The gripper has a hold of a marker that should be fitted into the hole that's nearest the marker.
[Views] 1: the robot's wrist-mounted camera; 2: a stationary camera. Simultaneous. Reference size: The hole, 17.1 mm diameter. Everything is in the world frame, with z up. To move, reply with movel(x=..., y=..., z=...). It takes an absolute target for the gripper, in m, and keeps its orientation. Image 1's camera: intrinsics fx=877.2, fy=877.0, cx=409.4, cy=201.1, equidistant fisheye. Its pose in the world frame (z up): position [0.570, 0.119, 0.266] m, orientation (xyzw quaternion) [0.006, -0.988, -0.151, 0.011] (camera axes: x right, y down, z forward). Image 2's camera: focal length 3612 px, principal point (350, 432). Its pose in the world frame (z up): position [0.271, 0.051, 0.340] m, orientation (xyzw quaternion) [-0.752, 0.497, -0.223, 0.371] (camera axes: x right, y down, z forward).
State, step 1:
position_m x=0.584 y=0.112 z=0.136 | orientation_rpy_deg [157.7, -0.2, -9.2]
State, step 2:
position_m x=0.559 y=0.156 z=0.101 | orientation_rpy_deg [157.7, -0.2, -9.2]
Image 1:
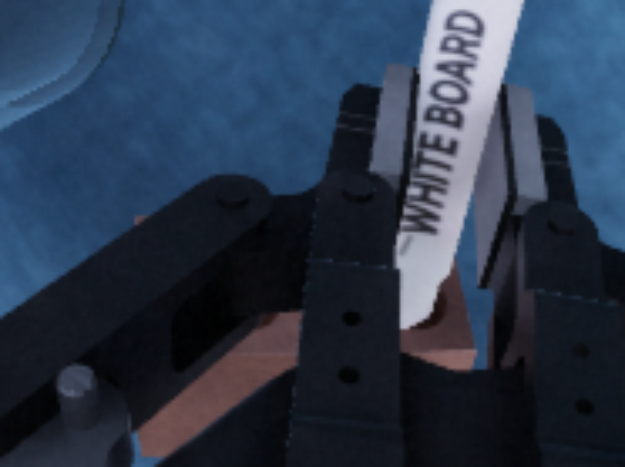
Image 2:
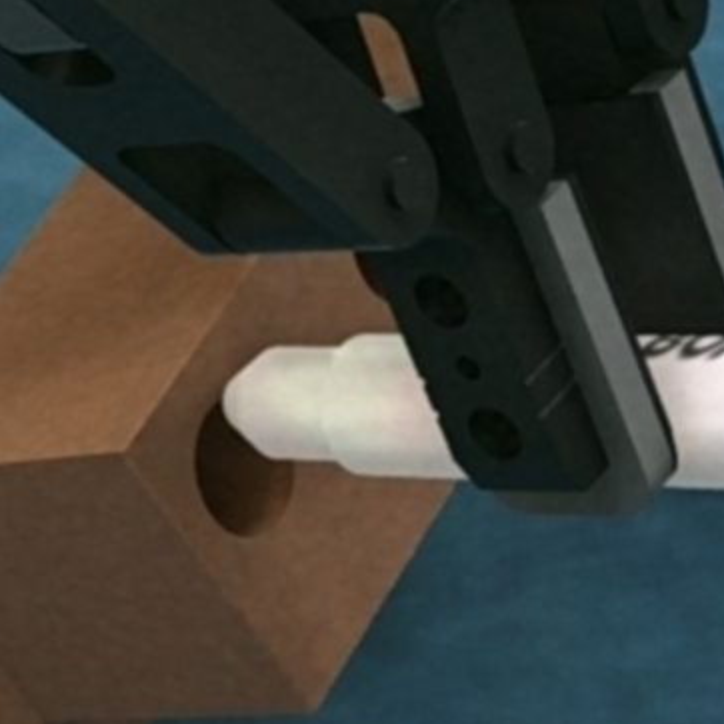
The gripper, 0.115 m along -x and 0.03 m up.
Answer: movel(x=0.444, y=0.156, z=0.131)

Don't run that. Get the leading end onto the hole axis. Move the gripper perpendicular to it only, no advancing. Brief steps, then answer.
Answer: Now at x=0.559 y=0.156 z=0.101
Move by x=-0.003 y=-0.003 z=-0.006
x: 0.559 - 0.003 = 0.556
y: 0.156 - 0.003 = 0.153
z: 0.101 - 0.006 = 0.095
Final answer: movel(x=0.556, y=0.153, z=0.095)

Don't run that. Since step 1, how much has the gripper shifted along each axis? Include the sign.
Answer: x=-0.025 y=0.044 z=-0.035
